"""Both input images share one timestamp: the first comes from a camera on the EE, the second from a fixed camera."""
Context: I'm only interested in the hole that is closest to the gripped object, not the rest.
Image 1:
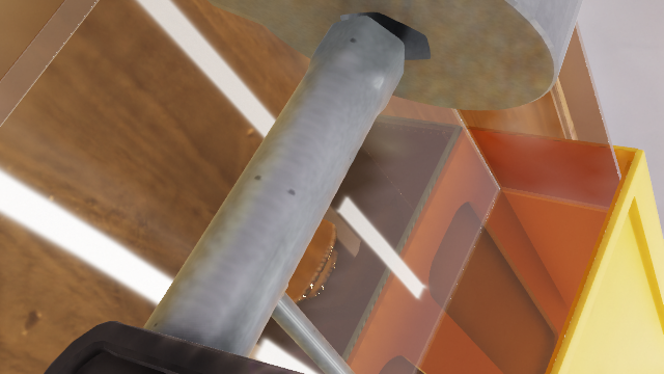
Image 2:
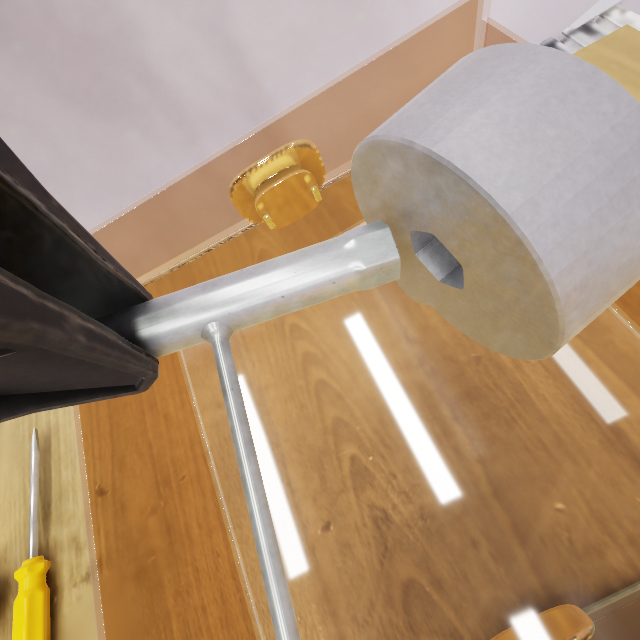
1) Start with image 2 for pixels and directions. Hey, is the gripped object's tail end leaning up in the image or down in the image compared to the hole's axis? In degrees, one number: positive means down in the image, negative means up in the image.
-22
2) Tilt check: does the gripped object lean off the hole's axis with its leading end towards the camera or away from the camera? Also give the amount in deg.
Towards, 1°
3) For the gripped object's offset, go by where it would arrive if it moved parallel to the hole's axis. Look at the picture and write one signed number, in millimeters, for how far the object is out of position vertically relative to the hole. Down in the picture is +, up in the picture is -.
-10 mm
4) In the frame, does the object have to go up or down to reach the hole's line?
It has to go down in the frame.
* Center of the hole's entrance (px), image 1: (385, 37)
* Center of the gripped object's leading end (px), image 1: (368, 49)
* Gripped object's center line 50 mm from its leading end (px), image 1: (242, 263)
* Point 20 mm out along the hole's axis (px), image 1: (353, 123)
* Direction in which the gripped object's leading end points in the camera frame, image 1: [0.42, -0.77, 0.48]
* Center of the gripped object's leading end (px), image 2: (390, 249)
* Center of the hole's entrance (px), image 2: (436, 259)
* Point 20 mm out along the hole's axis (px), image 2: (379, 307)
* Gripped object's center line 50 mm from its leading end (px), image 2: (213, 309)
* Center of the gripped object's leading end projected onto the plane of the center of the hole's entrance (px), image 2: (411, 231)
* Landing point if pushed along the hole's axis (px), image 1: (381, 14)
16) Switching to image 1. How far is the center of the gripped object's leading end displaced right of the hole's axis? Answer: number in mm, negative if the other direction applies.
-3
